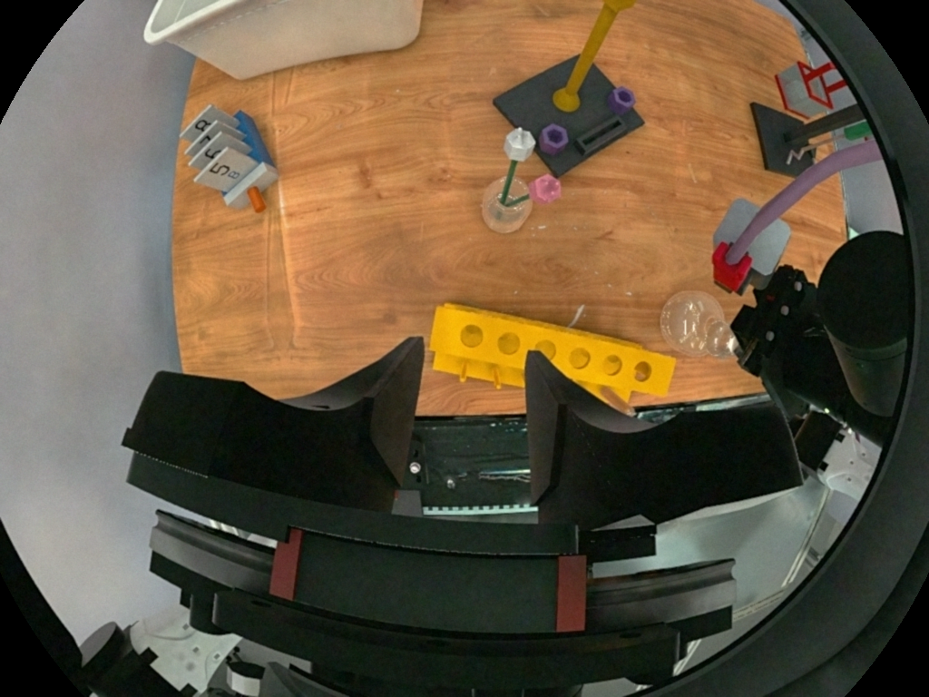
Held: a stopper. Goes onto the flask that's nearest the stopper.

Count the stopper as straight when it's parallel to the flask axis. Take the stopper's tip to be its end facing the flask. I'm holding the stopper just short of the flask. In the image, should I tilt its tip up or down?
Down
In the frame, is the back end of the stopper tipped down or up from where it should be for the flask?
down
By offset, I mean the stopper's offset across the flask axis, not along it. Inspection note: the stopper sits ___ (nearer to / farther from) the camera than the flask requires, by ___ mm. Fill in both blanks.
Nearer to, 3.3 mm
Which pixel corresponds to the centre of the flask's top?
(714, 327)
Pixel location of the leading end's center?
(717, 338)
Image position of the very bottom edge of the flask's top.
(711, 341)
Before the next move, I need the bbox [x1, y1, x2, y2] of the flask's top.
[703, 313, 724, 341]
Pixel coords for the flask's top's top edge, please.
(716, 313)
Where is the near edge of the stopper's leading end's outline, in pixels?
(704, 335)
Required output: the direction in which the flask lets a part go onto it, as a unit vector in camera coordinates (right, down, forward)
[0.04, -0.17, 0.98]
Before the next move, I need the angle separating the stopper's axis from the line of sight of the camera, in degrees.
41
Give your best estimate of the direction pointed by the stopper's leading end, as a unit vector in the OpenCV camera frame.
[0.03, -0.23, 0.97]
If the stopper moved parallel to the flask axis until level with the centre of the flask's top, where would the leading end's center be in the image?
(710, 336)
